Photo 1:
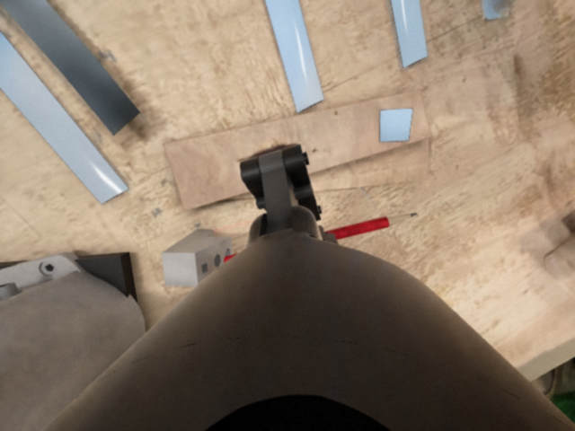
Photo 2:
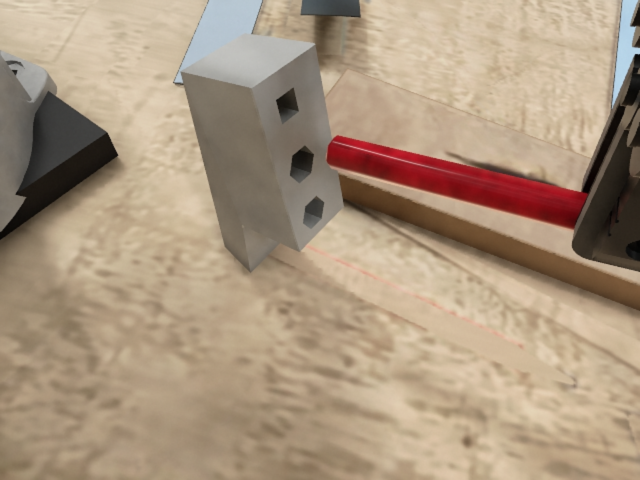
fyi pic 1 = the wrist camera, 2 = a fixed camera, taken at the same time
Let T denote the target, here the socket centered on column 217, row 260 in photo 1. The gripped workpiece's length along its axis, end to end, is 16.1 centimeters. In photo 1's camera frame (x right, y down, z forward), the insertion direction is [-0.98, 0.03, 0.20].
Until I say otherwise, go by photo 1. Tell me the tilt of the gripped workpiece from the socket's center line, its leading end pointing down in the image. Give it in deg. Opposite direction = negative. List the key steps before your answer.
Leading end at [225, 262]
50 mm back along its center line: [281, 248]
If it were straight, that would be at [282, 262]
The difference has a component of 14.4 px up in the image
At about 1.23 px/mm, that's 14.4 / 1.23 = 11.7 mm
Its rear end leans asin(11.7 / 50) = 14° that way, so its leading end points down in the image
=> 14

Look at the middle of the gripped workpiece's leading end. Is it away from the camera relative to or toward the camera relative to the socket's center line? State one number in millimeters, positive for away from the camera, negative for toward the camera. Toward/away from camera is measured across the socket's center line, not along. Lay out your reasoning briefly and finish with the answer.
Photo 1: leading end at [225, 262], socket at [217, 260]
Photo 2: leading end at [331, 151], socket at [302, 164]
Let g be the gap along the axis, d the offset away from photo 1's camera, and s the offset downward in photo 1
s ≈ 1.2 mm
In photo 1 it looks 6.7 mm out along the axis: 0.87 g + 0.49 d = 6.7
In photo 2 it looks -6.2 mm across the axis (down is positive): 0.89 d + 0.46 s = -6.2
Solving: g = 12.0 mm, d = -7.6 mm
=> -7.6

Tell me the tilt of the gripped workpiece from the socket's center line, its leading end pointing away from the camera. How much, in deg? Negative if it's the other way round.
-3

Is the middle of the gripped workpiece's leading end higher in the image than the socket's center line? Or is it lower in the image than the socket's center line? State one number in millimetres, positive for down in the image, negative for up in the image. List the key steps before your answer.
Leading end at [225, 262], socket at [217, 260]
Gap along the axis ≈ 12.0 mm
Pushed straight in, it lands at [212, 261]
Its miss has a component of 1.4 px down in the image
Scale that way ≈ 1.16 px/mm
Offset = 1.4 / 1.16 = 1.2 mm
=> 1.2
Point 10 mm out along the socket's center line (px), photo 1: [227, 260]
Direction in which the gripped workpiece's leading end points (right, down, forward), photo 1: [-0.96, 0.25, 0.09]
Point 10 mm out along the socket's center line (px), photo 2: [327, 173]
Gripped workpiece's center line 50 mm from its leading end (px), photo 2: [511, 196]
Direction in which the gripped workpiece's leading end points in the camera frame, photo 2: [-0.90, -0.29, 0.33]
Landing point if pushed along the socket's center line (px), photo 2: [299, 142]

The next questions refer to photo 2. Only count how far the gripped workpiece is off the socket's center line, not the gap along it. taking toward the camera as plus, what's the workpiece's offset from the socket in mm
+4.4 mm

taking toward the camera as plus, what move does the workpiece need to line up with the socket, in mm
-4.4 mm
